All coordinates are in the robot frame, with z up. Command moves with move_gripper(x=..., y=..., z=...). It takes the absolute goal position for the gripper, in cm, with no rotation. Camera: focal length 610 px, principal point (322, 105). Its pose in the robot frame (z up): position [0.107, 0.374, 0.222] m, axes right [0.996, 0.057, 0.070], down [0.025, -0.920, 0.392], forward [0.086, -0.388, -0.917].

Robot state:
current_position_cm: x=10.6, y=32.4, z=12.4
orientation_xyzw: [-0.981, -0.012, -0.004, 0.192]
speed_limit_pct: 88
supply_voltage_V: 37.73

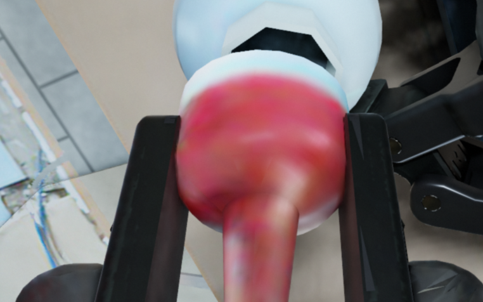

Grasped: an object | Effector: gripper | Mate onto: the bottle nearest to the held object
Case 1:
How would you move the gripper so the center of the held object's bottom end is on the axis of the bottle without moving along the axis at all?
move_gripper(x=10.8, y=32.7, z=12.4)
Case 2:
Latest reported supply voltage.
37.73 V
